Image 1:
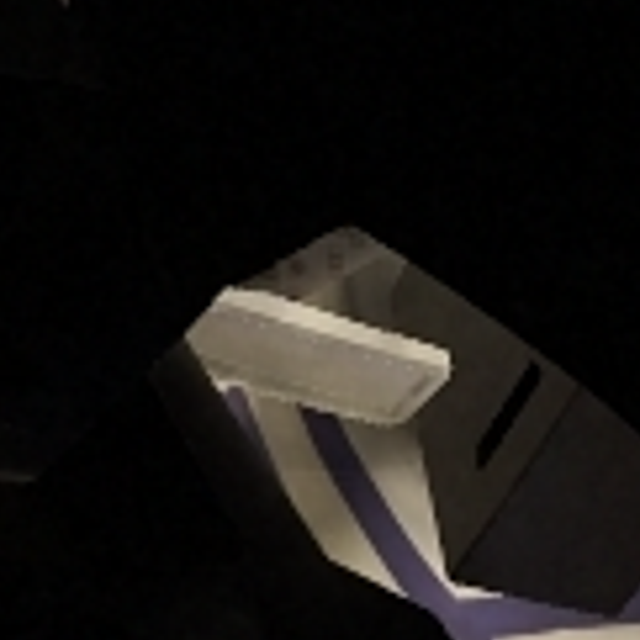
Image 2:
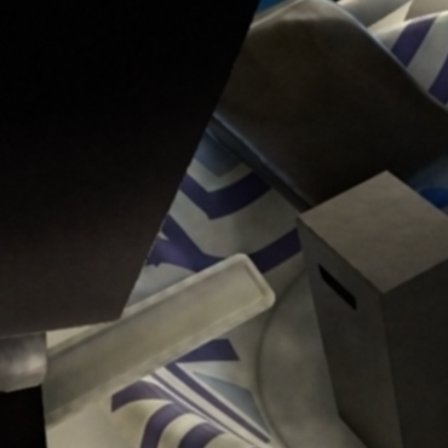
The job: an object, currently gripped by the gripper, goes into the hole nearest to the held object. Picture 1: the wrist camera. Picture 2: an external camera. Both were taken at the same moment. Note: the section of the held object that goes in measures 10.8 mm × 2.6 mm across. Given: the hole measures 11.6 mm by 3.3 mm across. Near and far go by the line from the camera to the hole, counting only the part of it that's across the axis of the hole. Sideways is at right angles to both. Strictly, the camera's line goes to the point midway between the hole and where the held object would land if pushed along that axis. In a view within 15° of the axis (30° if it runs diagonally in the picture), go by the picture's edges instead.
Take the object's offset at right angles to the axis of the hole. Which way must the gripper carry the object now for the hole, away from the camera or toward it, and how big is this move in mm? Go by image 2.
Away from the camera, 1 mm.
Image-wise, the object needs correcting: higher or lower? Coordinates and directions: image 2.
Lower
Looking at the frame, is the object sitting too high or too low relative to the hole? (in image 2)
Too high
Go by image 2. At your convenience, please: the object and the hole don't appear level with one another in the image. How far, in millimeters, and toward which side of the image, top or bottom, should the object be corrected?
Toward the bottom, 7 mm
